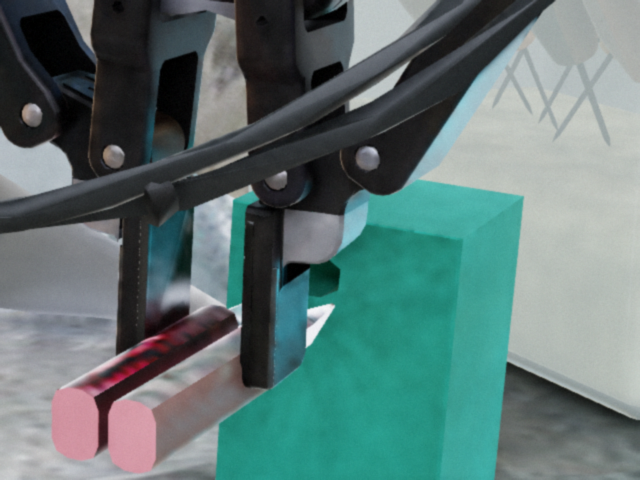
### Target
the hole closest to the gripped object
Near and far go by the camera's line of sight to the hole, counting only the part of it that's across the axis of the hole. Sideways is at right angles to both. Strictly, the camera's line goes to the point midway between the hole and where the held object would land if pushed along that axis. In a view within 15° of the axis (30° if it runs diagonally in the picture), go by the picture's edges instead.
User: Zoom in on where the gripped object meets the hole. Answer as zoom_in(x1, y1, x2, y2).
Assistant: zoom_in(170, 210, 440, 480)
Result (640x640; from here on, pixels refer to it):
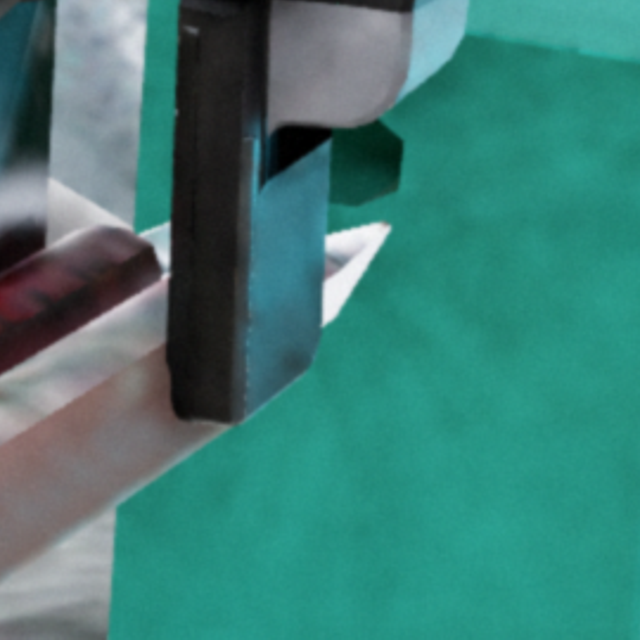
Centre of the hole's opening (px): (298, 147)
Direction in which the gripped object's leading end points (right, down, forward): [0.37, -0.20, 0.91]
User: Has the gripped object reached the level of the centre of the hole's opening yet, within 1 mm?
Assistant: No
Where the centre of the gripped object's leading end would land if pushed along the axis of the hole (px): (349, 209)
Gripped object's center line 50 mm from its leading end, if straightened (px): (123, 354)
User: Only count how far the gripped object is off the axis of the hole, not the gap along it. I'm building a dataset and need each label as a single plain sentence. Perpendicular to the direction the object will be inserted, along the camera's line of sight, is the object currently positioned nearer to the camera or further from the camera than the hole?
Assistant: It is positioned nearer to the camera.
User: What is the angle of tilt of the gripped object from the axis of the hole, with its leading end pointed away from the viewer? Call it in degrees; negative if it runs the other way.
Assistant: 1
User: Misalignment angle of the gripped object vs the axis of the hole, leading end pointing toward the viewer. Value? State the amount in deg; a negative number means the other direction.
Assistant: -1
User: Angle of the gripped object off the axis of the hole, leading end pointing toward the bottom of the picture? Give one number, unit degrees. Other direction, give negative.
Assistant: 0
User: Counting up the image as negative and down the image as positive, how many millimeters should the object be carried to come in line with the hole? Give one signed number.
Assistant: -7.8 mm
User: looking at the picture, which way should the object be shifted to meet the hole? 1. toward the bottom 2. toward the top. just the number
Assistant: 2
